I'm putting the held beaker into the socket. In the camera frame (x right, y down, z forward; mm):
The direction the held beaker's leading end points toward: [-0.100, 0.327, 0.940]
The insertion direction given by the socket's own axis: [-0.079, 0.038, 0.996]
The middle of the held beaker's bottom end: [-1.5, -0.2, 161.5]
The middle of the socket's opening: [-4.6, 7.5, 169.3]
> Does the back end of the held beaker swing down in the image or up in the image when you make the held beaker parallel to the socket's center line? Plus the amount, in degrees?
17 deg down

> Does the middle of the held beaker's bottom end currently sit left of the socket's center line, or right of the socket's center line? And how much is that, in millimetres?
2 mm right

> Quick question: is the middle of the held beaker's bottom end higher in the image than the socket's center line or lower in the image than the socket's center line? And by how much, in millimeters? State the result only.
7 mm higher

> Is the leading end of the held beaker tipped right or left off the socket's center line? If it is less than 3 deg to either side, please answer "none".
none
